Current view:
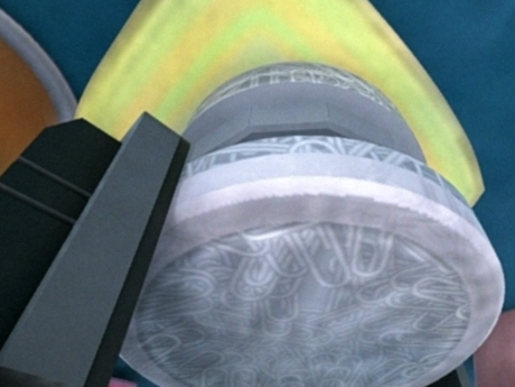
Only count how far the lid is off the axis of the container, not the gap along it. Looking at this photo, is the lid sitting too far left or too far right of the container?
It's sitting too far right.
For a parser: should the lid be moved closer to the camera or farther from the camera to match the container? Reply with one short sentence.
It should be moved farther from the camera.
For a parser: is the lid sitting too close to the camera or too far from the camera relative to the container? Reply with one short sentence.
It is too close to the camera.
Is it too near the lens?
Yes
